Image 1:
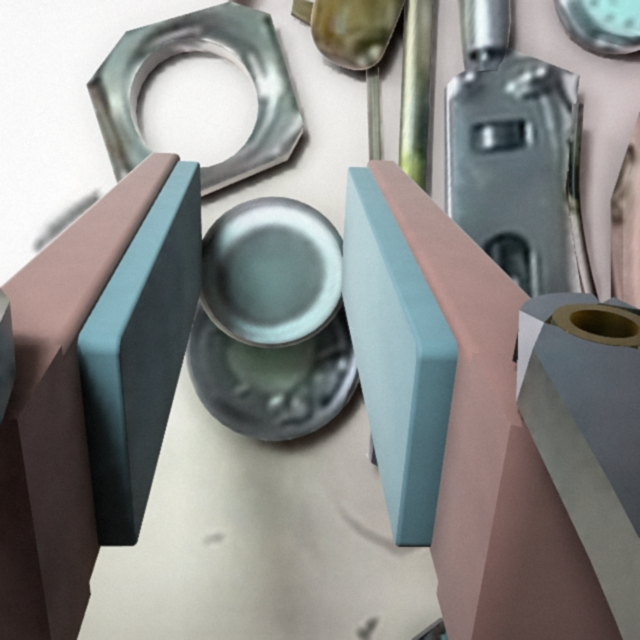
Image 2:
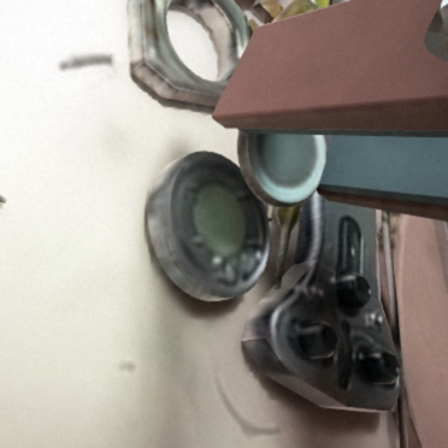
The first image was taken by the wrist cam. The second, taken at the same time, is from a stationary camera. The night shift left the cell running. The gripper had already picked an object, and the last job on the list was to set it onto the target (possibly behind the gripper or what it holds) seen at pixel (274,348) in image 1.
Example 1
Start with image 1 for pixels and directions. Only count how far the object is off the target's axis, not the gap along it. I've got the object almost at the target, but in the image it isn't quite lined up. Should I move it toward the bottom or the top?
bottom
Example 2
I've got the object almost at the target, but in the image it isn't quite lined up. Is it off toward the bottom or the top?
top
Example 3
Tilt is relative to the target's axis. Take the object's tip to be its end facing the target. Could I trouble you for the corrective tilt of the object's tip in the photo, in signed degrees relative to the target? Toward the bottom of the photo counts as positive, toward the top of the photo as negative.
+13°
